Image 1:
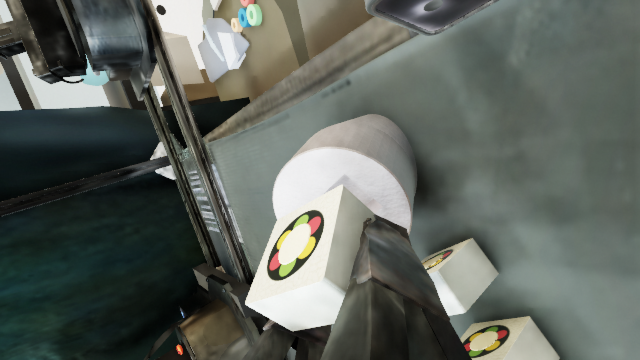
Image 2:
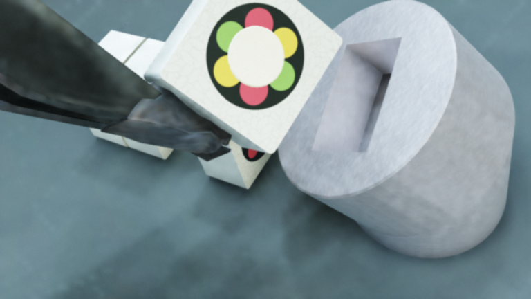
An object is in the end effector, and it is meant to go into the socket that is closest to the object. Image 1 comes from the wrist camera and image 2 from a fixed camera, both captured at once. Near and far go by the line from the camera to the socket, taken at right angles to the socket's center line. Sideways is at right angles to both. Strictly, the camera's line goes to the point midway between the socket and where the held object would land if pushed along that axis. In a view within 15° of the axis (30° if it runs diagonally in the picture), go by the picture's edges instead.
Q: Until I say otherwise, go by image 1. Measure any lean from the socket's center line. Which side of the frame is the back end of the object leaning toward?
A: Right
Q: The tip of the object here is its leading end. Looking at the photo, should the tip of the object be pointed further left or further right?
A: It should be pointed further right.
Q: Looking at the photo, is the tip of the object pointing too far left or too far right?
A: It's pointing too far left.
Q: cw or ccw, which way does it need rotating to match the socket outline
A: ccw
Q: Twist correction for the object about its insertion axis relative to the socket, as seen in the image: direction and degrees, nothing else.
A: counterclockwise 11°
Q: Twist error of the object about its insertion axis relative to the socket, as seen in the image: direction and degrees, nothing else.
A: clockwise 11°
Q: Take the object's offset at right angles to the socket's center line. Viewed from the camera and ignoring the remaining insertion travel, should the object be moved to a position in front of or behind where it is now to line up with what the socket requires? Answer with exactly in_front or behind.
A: behind
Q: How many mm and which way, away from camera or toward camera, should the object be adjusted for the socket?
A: 20 mm away from the camera.
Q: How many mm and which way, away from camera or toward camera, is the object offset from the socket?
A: 20 mm toward the camera.
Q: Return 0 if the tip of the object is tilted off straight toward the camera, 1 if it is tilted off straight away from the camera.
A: 0
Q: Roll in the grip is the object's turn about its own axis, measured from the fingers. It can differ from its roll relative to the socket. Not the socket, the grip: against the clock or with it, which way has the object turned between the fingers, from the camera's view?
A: with
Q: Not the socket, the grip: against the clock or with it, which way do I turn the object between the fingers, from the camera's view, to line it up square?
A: against
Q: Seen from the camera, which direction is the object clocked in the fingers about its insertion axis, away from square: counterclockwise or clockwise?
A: clockwise
